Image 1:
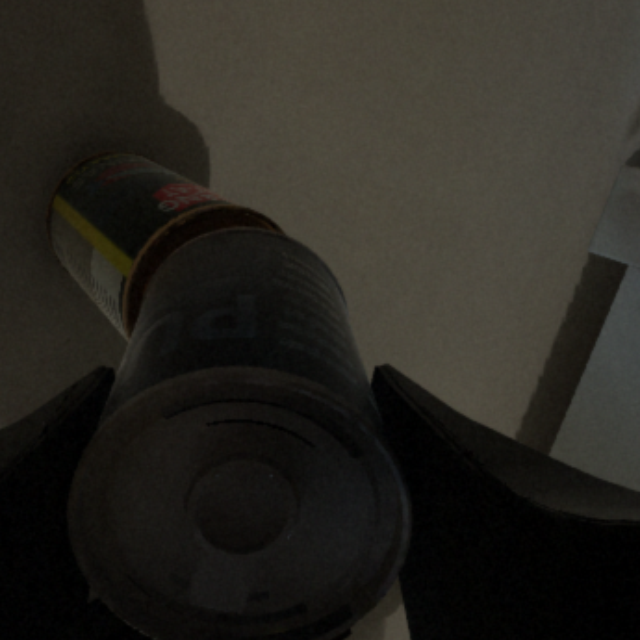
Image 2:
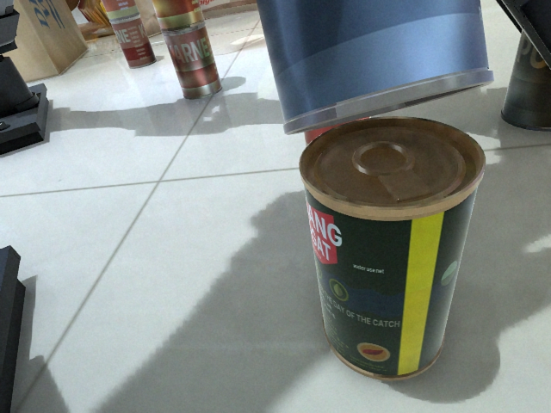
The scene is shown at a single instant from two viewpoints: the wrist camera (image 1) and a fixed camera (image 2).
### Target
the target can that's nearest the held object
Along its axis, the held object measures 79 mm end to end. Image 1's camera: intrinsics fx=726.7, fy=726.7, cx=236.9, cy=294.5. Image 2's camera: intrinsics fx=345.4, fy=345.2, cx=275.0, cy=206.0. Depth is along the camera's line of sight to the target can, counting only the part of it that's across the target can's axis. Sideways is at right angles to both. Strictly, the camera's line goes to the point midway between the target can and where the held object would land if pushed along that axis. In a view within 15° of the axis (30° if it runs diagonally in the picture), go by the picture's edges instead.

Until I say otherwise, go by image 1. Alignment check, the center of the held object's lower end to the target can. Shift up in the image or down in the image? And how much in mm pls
1.3 mm up
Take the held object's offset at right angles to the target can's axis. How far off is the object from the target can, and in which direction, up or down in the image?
1.3 mm down
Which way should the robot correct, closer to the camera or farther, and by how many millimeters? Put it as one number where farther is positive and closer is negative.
-2.0 mm
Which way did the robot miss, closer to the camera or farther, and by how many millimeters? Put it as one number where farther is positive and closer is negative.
+2.0 mm
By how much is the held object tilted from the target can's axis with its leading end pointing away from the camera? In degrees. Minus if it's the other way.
22
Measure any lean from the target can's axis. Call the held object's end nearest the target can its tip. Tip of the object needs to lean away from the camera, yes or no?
No
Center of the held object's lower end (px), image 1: [243, 327]
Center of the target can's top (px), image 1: [218, 301]
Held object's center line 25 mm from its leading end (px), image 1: [242, 371]
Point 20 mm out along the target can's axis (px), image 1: [252, 328]
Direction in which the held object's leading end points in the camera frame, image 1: [0.02, -0.35, 0.94]
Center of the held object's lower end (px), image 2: [379, 112]
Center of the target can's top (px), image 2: [385, 153]
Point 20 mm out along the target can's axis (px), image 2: [387, 88]
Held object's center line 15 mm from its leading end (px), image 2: [369, 55]
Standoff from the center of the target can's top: 14.1 mm
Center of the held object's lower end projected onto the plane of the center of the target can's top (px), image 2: [379, 156]
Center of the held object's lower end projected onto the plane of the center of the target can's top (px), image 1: [220, 308]
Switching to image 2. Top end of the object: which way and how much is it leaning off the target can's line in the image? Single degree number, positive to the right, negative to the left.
-11°
